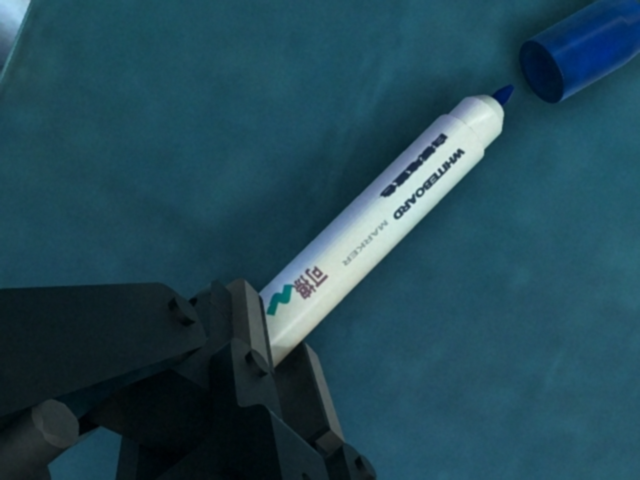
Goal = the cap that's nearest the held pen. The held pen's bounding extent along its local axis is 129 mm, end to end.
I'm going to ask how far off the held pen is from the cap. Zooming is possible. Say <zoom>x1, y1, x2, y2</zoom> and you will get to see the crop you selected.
<zoom>380, 0, 610, 230</zoom>
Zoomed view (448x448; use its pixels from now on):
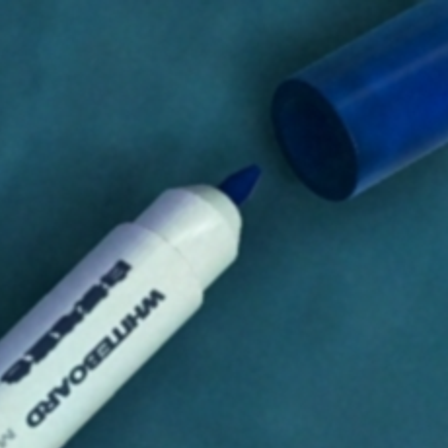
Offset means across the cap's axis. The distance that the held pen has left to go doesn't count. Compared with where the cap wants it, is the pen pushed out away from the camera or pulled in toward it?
Pulled in
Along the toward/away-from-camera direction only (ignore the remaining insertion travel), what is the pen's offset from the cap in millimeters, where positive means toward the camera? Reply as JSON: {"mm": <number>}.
{"mm": 5}
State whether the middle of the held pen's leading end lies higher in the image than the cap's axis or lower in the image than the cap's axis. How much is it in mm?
1 mm higher
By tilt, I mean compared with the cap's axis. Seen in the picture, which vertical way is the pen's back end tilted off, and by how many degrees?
Down, 14°
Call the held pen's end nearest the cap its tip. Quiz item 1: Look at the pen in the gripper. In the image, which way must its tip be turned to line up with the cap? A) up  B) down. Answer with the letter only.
B
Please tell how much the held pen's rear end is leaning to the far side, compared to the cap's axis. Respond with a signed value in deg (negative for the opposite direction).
-7
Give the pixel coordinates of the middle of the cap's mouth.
(311, 142)
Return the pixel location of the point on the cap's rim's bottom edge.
(334, 185)
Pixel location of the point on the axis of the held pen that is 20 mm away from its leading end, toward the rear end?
(158, 266)
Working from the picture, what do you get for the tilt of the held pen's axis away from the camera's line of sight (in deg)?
59
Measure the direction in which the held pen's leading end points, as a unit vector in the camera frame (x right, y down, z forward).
[0.71, -0.69, 0.15]
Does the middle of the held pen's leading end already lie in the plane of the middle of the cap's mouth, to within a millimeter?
No
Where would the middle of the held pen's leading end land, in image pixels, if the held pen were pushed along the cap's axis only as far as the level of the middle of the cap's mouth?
(325, 129)
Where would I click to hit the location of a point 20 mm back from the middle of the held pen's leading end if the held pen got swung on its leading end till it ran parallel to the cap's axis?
(131, 240)
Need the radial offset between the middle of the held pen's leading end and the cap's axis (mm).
5
